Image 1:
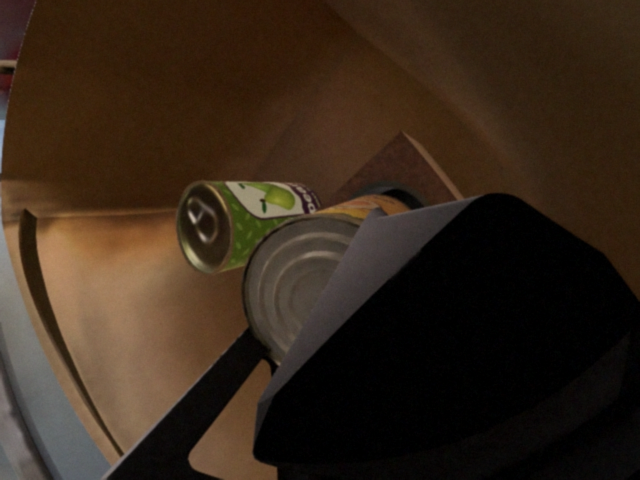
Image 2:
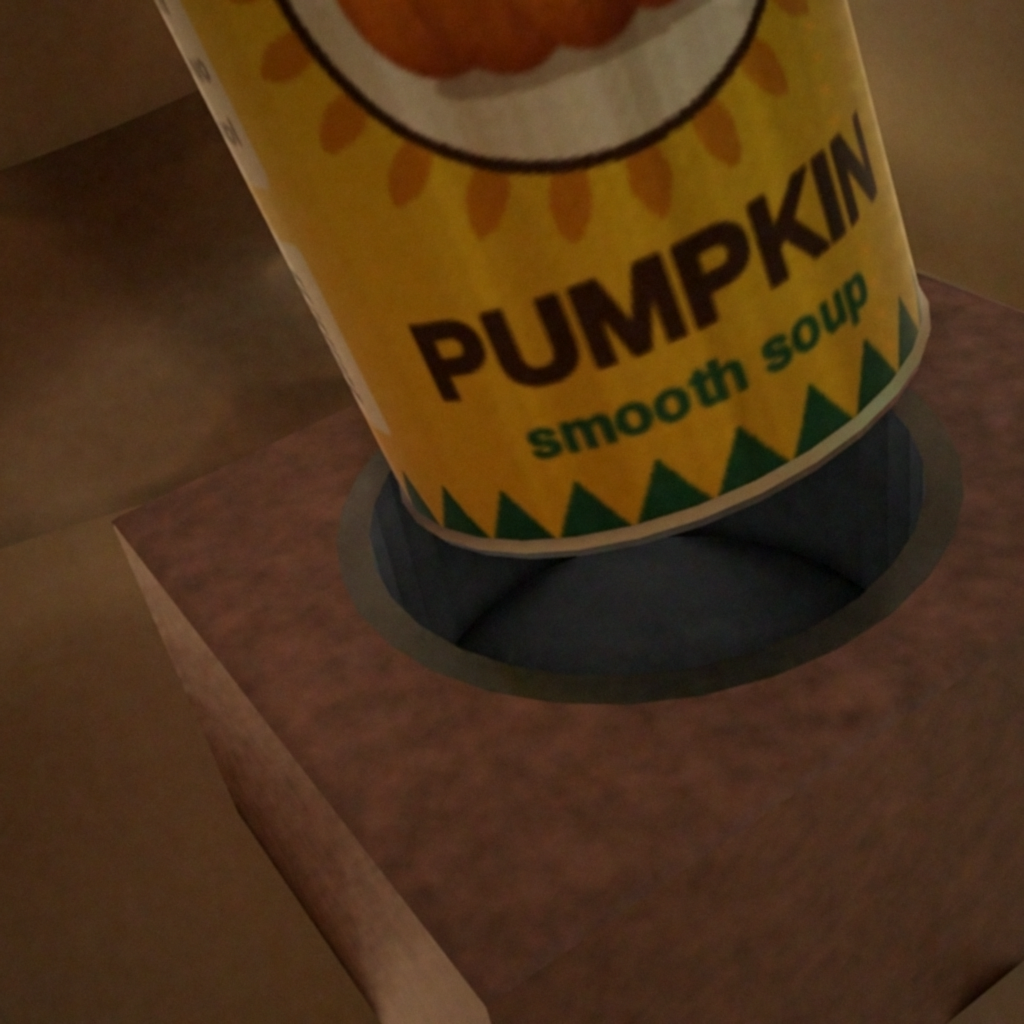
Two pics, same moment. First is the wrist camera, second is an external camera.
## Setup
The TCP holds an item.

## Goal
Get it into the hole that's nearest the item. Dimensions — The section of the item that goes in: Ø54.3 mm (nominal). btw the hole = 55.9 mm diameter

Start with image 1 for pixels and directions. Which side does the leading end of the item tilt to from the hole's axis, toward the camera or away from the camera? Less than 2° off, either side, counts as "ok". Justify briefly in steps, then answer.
Leading end at (376, 244)
10 mm back along its center line: (372, 248)
If it were straight, that would be at (368, 247)
The difference has a component of 3.0 px toward the camera
At about 1.78 px/mm, that's 3.0 / 1.78 = 1.7 mm
Its tail end leans asin(1.7 / 10) = 10° that way, so its leading end points away from the camera
Answer: away
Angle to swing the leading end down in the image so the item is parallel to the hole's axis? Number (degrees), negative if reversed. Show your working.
Leading end at (376, 244)
10 mm back along its center line: (372, 248)
If it were straight, that would be at (368, 247)
The difference has a component of 2.7 px down in the image
At about 1.95 px/mm, that's 2.7 / 1.95 = 1.4 mm
Its tail end leans asin(1.4 / 10) = 8° that way, so its leading end points up in the image
Answer: 8
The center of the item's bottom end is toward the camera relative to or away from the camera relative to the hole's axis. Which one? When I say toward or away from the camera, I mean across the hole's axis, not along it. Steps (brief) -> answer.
Image 1: leading end at (376, 244), hole at (385, 236)
Image 2: leading end at (652, 390), hole at (638, 483)
Let g be the gap along the axis, d the offset away from image 1's camera, and s the offset downward in image 1
s ≈ 2.0 mm
In image 1 it looks 6.4 mm out along the axis: 0.35 g + 0.93 d - 0.01 s = 6.4
In image 2 it looks 9.0 mm out along the axis: 0.82 g + 0.17 d + 0.55 s = 9.0
Solving: g = 8.9 mm, d = 3.6 mm
Answer: away
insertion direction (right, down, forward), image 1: [0.52, -0.13, 0.84]
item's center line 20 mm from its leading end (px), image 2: (584, 208)
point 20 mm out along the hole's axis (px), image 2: (613, 310)
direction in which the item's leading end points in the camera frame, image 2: [0.37, 0.80, 0.48]
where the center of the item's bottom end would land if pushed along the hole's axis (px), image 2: (662, 463)
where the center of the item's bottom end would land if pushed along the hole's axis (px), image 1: (381, 242)
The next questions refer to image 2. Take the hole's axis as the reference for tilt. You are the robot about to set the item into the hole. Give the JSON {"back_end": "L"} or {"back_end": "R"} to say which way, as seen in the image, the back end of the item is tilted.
{"back_end": "L"}
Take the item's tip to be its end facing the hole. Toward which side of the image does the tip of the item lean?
Right
